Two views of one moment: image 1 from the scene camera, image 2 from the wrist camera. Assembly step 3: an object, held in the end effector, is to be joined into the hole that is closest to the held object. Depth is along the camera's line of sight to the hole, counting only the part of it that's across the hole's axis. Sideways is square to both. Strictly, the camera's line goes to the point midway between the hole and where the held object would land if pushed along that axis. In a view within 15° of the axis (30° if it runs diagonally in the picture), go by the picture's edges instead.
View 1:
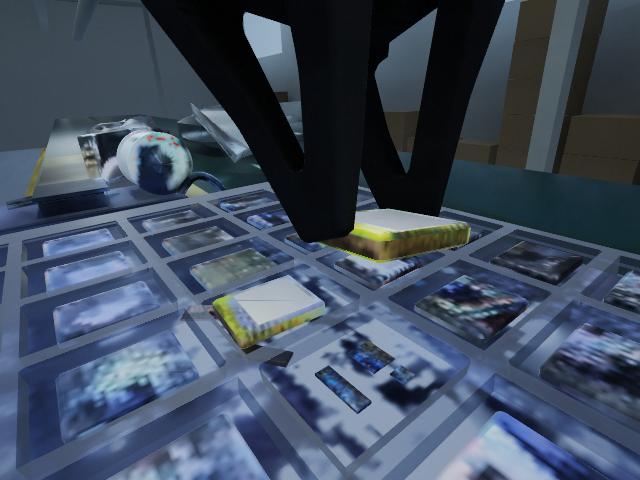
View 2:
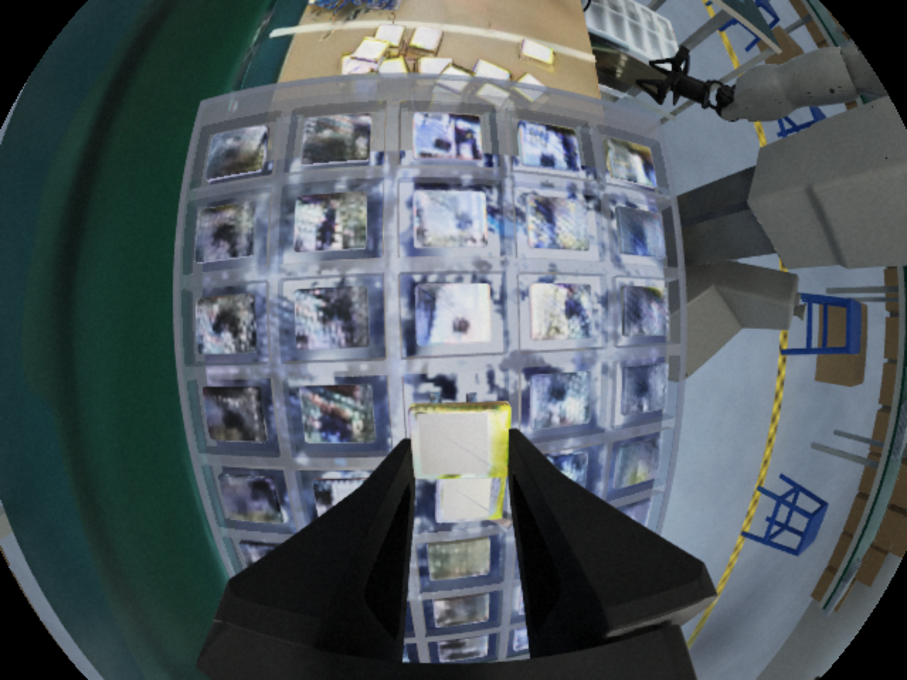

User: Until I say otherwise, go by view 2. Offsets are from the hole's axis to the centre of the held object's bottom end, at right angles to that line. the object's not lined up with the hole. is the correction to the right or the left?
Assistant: to the right
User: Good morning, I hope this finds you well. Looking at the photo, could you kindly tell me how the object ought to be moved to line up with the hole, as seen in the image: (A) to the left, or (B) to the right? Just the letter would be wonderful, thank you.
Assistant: B
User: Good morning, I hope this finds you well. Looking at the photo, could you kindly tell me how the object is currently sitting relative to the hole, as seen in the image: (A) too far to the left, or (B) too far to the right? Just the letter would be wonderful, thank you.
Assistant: A
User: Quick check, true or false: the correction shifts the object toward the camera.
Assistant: False
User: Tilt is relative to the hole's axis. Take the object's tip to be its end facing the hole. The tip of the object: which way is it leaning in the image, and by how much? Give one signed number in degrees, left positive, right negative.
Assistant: -11°
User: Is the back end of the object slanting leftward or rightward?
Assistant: It slants leftward.
